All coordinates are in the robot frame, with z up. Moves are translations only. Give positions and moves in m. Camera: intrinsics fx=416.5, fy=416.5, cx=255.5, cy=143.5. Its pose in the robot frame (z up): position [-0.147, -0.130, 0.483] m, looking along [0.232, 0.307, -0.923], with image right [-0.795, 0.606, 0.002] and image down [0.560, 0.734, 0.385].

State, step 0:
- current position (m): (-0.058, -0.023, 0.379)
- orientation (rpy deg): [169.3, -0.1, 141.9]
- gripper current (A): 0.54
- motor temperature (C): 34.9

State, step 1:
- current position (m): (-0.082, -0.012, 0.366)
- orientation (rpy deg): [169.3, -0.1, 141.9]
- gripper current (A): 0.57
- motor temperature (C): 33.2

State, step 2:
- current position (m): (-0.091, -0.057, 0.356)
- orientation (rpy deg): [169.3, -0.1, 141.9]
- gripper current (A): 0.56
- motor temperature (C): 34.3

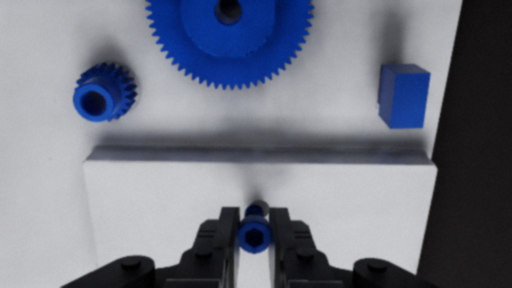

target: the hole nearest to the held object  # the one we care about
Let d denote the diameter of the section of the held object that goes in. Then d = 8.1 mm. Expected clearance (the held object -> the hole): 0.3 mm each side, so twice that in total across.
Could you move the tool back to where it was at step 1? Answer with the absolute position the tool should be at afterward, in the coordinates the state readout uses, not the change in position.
(-0.082, -0.012, 0.366)
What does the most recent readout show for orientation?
[169.3, -0.1, 141.9]
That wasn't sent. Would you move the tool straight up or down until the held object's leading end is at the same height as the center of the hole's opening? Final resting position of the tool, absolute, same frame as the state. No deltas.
(-0.091, -0.057, 0.353)
